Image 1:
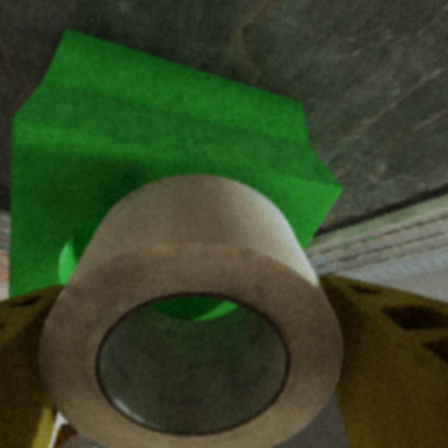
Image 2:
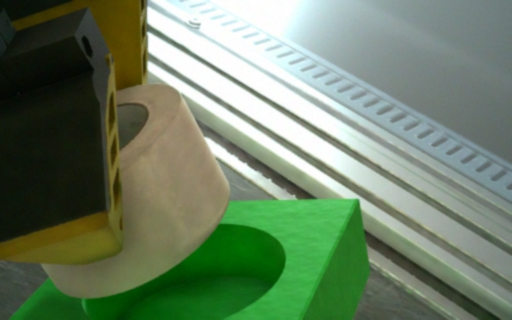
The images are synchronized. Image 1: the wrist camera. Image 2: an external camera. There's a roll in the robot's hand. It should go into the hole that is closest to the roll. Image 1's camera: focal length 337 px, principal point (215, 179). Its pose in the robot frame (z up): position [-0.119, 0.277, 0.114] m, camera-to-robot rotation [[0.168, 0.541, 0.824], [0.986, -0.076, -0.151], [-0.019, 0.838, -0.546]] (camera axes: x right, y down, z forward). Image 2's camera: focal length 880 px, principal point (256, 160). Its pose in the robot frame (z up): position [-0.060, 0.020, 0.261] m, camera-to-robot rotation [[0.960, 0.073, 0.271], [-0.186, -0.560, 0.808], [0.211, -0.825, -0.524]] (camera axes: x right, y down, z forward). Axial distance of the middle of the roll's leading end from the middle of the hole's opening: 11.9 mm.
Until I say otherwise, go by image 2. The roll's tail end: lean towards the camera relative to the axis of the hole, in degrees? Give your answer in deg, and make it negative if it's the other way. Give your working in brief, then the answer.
Leading end at (141, 229)
10 mm back along its center line: (126, 206)
If it were straight, that would be at (133, 202)
The difference has a component of 0.7 px nearer to the camera
At about 1.2 px/mm, that's 0.7 / 1.2 = 0.6 mm
Its tail end leans asin(0.6 / 10) = 3° that way, so its leading end points further from the camera
=> 3
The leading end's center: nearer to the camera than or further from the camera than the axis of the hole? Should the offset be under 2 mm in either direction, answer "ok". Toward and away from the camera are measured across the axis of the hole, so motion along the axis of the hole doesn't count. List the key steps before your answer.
Image 2: leading end at (141, 229), hole at (183, 273)
Image 1: leading end at (195, 270), hole at (157, 273)
Let g be the gap along the axis, d the offset away from image 2's camera, and s the offset to the right in image 2
s ≈ -10.0 mm
In image 2 it looks 17.9 mm out along the axis: 0.88 g + 0.48 d + 0.01 s = 17.9
In image 1 it looks 12.1 mm across the axis (right is positive): 0.96 d + 0.3 s = 12.1
Solving: g = 11.9 mm, d = 15.7 mm
=> Further
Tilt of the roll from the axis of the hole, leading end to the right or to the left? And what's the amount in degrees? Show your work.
Leading end at (141, 229)
10 mm back along its center line: (126, 206)
If it were straight, that would be at (133, 202)
The difference has a component of 7.6 px to the left
At about 3.06 px/mm, that's 7.6 / 3.06 = 2.5 mm
Its tail end leans asin(2.5 / 10) = 14° that way, so its leading end points to the right
=> 14° right
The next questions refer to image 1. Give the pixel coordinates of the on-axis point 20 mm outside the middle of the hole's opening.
(158, 323)
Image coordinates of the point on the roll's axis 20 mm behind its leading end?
(194, 316)
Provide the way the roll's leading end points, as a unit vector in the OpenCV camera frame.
[-0.04, -0.36, 0.93]
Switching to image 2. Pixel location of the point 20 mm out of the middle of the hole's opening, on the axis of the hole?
(170, 219)
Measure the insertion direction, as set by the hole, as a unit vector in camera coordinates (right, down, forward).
[0.18, 0.91, 0.38]
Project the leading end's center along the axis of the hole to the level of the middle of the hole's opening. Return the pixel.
(149, 260)
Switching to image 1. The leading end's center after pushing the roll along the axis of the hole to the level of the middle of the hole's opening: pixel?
(192, 243)
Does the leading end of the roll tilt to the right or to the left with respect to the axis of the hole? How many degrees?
6° right
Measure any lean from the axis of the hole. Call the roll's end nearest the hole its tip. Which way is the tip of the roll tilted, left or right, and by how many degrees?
Right, 6 degrees
